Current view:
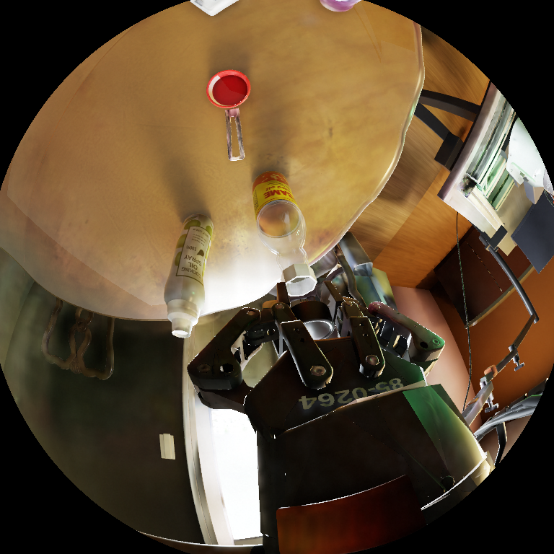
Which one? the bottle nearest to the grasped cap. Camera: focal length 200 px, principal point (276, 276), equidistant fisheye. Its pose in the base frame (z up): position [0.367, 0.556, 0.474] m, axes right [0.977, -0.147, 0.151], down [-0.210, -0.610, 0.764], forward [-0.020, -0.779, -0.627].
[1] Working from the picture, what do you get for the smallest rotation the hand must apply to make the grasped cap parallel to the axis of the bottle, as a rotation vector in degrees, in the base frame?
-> [9, 3, 0]
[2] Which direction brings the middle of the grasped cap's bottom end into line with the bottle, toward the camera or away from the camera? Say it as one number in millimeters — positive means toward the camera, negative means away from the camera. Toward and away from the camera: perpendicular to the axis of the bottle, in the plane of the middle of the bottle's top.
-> -0.8
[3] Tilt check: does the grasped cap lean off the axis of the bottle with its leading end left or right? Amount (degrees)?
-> Right, 2.1 deg
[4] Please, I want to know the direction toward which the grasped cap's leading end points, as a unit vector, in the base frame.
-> [0.05, -0.15, -0.99]
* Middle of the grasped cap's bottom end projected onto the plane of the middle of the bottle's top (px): (299, 286)
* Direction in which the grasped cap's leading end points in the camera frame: [-0.08, -0.67, 0.74]
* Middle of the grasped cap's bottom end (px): (307, 314)
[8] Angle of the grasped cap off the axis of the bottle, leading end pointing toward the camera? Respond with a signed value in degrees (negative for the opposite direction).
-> -8.9
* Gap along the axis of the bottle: 28.2 mm
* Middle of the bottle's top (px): (300, 286)
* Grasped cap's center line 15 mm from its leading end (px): (310, 330)
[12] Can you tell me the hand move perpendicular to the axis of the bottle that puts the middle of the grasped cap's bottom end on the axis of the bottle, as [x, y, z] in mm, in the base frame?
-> [0.5, -0.8, 0.0]
